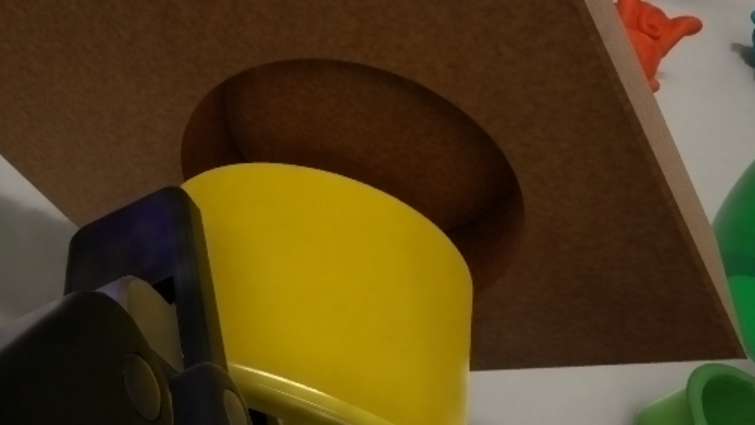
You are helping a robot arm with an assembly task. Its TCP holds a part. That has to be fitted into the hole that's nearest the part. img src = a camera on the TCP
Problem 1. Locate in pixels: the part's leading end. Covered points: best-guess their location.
(311, 257)
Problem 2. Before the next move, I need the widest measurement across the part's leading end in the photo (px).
304
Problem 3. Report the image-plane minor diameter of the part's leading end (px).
154
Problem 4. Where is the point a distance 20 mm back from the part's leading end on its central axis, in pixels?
(288, 337)
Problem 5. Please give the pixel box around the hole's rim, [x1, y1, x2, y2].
[180, 58, 523, 314]
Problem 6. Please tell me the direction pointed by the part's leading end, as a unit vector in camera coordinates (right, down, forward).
[0.30, -0.74, 0.60]
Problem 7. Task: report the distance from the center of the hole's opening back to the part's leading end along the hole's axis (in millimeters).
7.4
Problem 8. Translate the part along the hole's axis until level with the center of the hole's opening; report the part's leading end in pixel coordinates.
(320, 234)
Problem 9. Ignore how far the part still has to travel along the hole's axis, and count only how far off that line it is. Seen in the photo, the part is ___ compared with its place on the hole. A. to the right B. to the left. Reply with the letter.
B
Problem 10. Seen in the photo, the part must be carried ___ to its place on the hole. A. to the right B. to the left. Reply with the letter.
A
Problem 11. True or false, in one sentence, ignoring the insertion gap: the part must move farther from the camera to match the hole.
False, it must not move farther from the camera.
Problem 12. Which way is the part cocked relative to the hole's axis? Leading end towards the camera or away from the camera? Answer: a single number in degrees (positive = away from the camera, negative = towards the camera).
-7
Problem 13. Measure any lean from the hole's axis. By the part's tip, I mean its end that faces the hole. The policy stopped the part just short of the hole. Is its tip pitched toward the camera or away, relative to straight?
Its tip is pitched toward the camera.
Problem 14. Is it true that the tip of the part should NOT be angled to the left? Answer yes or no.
yes
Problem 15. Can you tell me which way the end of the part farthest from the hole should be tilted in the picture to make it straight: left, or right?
Left
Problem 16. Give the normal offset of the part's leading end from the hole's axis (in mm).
10.8
